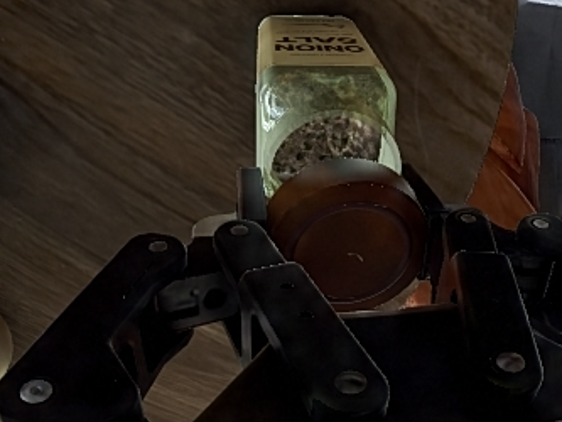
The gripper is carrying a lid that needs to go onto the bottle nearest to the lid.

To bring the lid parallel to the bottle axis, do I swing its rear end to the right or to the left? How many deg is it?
3 deg left

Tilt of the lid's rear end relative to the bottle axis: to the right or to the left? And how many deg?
3 deg right

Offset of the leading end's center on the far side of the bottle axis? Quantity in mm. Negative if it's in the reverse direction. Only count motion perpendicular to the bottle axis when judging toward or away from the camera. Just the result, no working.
13.4

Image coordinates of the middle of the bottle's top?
(333, 174)

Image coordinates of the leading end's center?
(341, 228)

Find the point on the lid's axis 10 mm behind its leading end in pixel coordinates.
(348, 250)

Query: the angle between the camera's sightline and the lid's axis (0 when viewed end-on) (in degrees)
38

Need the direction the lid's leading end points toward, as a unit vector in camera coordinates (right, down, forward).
[-0.05, -0.44, 0.90]

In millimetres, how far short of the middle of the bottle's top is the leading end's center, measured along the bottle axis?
7.3 mm

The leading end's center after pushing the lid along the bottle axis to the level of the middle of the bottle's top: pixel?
(338, 214)

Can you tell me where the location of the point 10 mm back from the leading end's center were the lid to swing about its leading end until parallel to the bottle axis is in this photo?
(345, 250)
